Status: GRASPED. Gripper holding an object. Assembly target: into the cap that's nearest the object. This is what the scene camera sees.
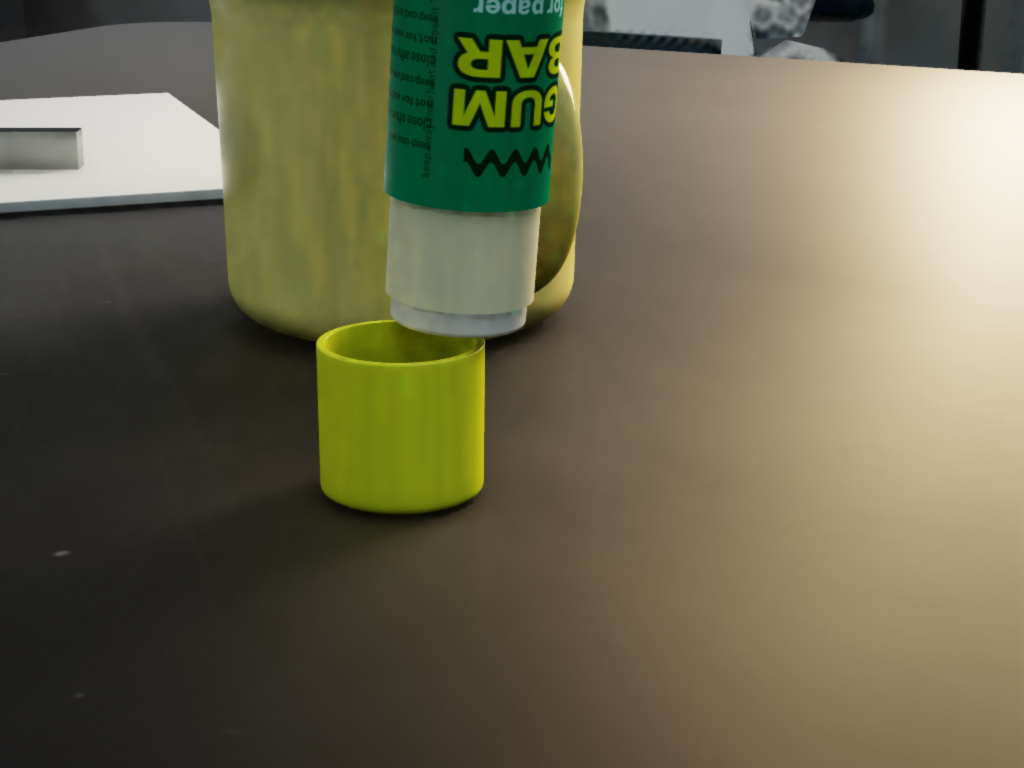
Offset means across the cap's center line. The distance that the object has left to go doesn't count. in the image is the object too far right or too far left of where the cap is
too far right

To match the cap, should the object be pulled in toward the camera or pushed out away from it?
Pulled in

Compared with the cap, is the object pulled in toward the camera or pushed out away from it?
Pushed out

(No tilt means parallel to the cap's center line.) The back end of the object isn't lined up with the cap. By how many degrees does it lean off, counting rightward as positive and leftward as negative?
+4°

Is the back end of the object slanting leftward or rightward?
It slants rightward.
